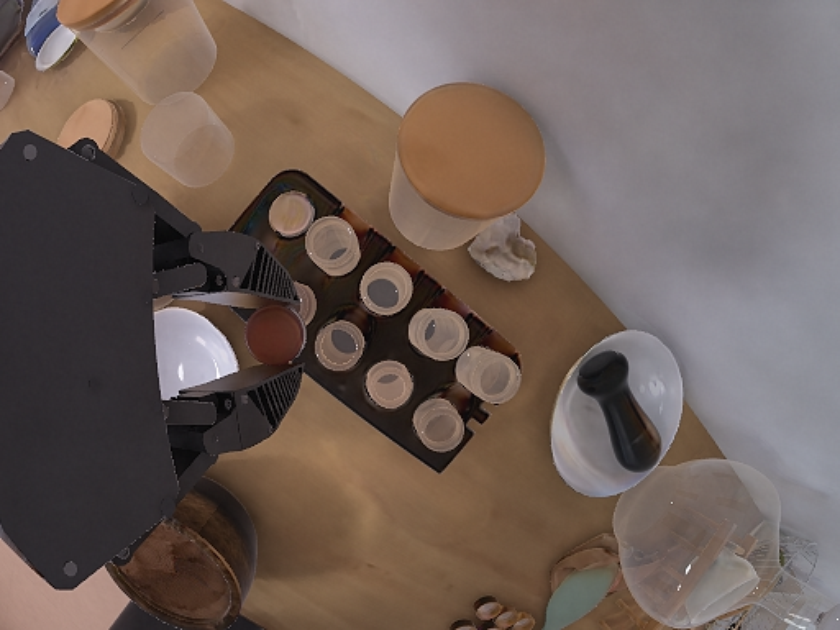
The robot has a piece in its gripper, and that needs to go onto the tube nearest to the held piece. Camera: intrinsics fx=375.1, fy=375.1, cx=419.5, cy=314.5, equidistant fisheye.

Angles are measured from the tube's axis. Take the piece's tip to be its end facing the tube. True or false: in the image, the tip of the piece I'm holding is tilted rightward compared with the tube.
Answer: False
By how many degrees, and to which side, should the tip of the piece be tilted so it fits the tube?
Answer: 7° to the right
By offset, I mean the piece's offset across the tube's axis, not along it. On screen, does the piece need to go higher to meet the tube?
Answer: Yes
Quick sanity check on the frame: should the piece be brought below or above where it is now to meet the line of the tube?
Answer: Above
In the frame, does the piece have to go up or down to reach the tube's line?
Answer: It has to go up in the frame.
